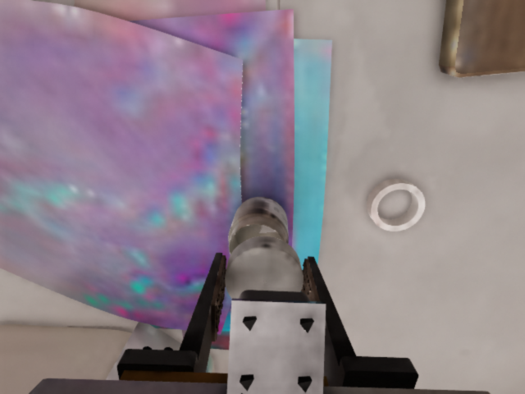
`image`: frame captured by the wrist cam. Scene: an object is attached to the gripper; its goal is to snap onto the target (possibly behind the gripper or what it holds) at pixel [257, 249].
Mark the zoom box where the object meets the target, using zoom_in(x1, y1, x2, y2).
zoom_in(180, 160, 340, 320)
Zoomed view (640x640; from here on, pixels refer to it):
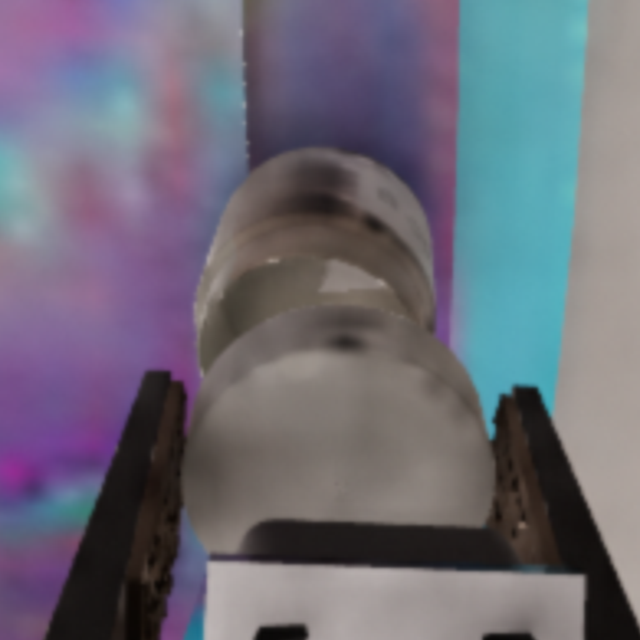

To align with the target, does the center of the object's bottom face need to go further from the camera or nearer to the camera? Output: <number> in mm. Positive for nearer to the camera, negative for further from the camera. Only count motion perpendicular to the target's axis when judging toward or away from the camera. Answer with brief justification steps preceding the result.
Leading end at (337, 432), target at (310, 356)
Gap along the axis ≈ 30.9 mm
Pushed straight on, it lands at (344, 337)
Its miss has a component of 21.8 px nearer to the camera
Scale that way ≈ 4.43 px/mm
Offset = 21.8 / 4.43 = 4.9 mm
=> -4.9

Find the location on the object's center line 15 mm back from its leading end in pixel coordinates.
(338, 487)

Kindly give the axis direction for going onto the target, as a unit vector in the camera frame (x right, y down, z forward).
[0.05, -0.36, 0.93]

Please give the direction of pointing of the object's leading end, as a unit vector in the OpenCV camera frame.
[-0.01, -0.34, 0.94]

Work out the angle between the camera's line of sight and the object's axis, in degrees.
34°

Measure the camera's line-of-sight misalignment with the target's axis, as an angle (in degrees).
32°

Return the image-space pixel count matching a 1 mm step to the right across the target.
5.1

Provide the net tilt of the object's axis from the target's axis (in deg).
4°
